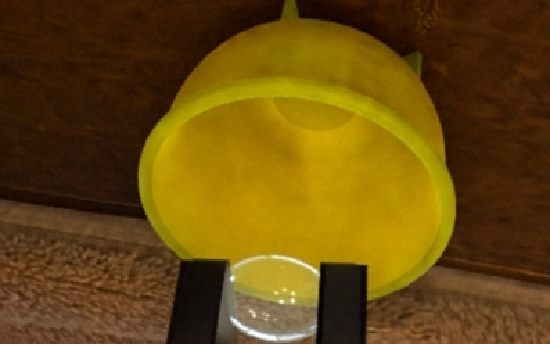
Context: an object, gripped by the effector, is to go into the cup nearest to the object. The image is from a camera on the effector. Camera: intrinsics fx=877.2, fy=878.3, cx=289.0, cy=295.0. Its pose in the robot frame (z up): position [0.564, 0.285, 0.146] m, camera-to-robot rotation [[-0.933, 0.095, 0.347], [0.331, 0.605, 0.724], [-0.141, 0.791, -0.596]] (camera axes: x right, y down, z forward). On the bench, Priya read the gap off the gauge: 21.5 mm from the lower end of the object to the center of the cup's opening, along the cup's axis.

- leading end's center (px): (277, 286)
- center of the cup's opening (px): (293, 212)
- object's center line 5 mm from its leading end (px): (275, 308)
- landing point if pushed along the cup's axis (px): (294, 194)
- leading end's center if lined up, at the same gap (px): (276, 303)
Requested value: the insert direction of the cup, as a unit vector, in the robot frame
[0.00, 0.00, -1.00]
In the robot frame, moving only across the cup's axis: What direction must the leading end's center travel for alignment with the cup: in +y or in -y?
+y
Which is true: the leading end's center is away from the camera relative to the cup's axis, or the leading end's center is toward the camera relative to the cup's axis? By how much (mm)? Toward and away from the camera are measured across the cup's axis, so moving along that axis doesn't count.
toward, 4.9 mm
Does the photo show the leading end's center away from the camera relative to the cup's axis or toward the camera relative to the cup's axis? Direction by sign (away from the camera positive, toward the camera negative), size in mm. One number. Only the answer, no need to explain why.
-4.9
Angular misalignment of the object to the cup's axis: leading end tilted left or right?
left
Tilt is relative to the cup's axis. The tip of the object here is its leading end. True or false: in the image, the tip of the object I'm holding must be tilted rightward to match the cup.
True
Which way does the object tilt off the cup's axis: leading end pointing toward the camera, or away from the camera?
away
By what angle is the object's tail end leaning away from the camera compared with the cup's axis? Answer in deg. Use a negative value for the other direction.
-3
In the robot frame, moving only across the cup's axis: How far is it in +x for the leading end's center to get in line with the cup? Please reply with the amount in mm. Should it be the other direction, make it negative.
1.8
